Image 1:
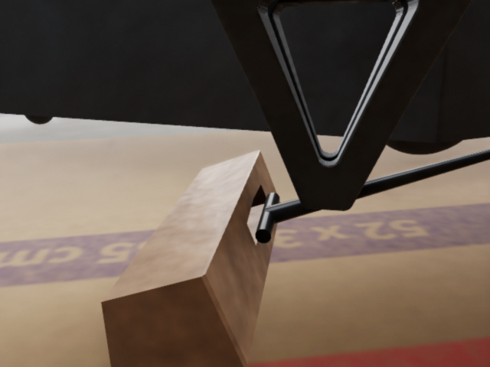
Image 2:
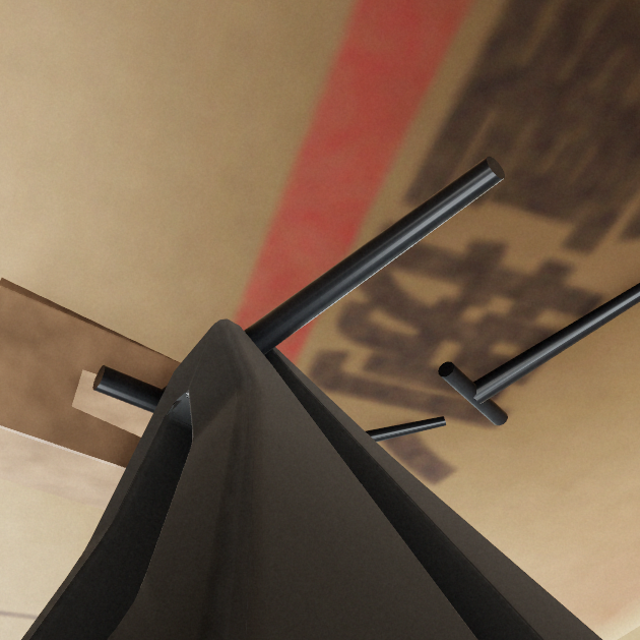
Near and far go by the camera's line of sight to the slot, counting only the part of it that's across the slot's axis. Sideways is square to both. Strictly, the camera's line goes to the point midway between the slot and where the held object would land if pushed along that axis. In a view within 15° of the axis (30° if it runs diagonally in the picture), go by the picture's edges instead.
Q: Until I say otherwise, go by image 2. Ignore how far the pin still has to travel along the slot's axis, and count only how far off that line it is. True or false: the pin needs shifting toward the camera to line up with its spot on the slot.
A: True
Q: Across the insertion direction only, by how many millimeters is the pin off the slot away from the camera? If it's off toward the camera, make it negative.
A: +2 mm
